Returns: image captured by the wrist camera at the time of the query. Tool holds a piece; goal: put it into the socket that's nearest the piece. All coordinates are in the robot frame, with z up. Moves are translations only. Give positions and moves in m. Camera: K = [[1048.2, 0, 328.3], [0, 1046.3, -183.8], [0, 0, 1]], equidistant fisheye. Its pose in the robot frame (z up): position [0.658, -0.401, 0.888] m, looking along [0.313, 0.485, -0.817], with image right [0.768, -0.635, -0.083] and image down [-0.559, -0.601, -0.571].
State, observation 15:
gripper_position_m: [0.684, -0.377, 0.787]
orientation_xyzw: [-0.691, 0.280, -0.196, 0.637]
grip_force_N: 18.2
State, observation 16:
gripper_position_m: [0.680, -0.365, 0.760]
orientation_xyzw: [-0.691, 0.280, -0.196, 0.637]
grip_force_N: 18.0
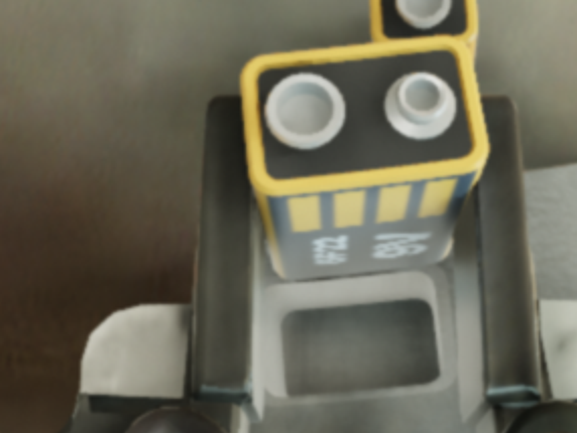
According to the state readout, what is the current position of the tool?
[0.680, -0.365, 0.760]

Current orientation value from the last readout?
[-0.691, 0.280, -0.196, 0.637]

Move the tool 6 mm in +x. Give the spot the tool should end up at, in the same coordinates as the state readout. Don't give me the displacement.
[0.686, -0.365, 0.760]

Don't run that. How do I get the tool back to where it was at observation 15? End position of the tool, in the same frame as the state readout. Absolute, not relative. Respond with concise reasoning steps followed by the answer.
Now at [0.680, -0.365, 0.760]
Move by [0.004, -0.012, 0.027]
x: 0.680 + 0.004 = 0.684
y: -0.365 - 0.012 = -0.377
z: 0.760 + 0.027 = 0.787
Answer: [0.684, -0.377, 0.787]
